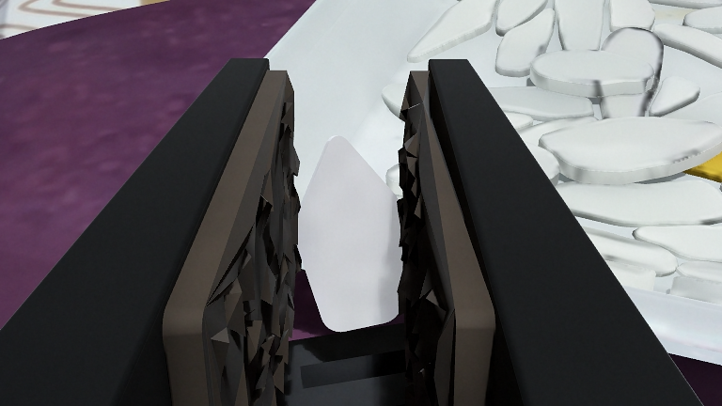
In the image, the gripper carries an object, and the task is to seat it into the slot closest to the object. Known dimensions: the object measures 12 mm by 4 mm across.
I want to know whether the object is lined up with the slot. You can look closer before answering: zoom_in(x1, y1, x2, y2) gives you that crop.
zoom_in(210, 36, 580, 406)
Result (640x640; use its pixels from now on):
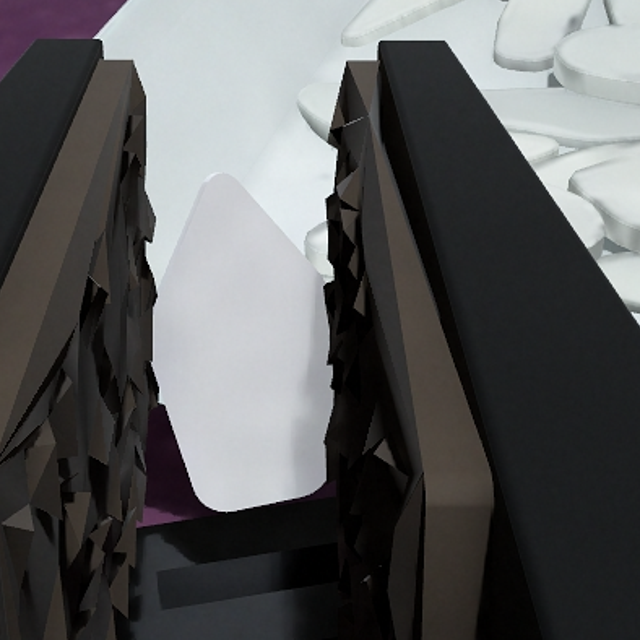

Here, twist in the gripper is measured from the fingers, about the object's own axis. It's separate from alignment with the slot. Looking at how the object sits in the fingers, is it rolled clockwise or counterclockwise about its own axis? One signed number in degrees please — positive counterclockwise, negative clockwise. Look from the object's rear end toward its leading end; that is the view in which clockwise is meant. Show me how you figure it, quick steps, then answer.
Across its leading end, its midline runs from [195, 508] to [326, 489]
Square in the fingers, that would run from [195, 506] to [327, 491]
So it's rolled about 8° counterclockwise
Answer: +8

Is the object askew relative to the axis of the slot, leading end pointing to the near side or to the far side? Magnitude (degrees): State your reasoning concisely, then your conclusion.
If it were straight, the object would be seen about 69° from end-on
It's seen about 75° from end-on
Its rear end leans 75 - 69 = 6° to the far side, so its leading end points to the near side
Answer: near side, 6°

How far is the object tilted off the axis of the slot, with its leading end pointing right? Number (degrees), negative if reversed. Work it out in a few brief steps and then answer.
Leading end at [261, 498]
20 mm back along its center line: [225, 193]
If it were straight, that would be at [223, 196]
The difference has a component of 2.5 px right
At about 15.93 px/mm, that's 2.5 / 15.93 = 0.2 mm
Its rear end leans asin(0.2 / 20) = 1° that way, so its leading end points left
Answer: -1

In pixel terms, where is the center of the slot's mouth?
[264, 573]

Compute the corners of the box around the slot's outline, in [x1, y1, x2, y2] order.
[156, 538, 379, 610]

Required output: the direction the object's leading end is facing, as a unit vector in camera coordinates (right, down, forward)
[0.12, 0.99, 0.10]

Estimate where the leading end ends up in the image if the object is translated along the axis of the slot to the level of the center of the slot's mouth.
[270, 569]

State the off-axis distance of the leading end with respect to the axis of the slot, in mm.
0.6 mm
